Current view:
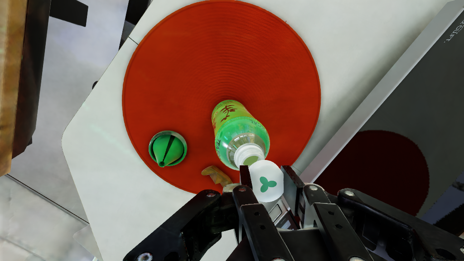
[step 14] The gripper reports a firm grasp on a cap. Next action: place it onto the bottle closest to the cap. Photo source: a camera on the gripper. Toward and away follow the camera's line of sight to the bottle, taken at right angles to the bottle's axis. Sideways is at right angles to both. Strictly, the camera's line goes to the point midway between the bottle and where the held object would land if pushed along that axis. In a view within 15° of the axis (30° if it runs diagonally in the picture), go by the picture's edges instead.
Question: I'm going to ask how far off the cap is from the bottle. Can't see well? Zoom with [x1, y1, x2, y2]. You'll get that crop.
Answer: [220, 120, 320, 220]
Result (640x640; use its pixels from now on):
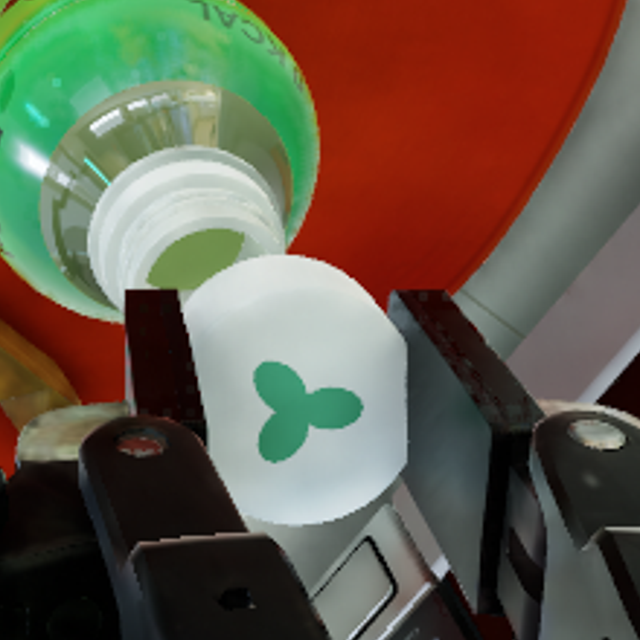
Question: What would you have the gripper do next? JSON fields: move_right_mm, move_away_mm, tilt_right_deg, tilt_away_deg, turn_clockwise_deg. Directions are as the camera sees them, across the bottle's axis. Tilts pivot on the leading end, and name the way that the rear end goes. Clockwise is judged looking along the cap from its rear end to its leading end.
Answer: {"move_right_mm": -3.6, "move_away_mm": 2.1, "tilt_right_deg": 1, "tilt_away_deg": 13, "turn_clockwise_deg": 0}
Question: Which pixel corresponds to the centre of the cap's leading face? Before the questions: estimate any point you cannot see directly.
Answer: (277, 364)
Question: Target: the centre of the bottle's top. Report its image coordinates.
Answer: (211, 291)
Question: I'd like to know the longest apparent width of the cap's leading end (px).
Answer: 230
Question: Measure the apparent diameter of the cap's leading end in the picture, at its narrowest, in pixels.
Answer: 219
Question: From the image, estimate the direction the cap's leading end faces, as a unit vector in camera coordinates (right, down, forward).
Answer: [-0.02, -0.11, 0.99]
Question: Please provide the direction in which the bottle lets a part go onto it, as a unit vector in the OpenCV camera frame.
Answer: [-0.13, -0.31, 0.94]
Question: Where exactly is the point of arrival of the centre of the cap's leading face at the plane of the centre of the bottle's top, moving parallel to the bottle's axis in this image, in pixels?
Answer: (227, 270)
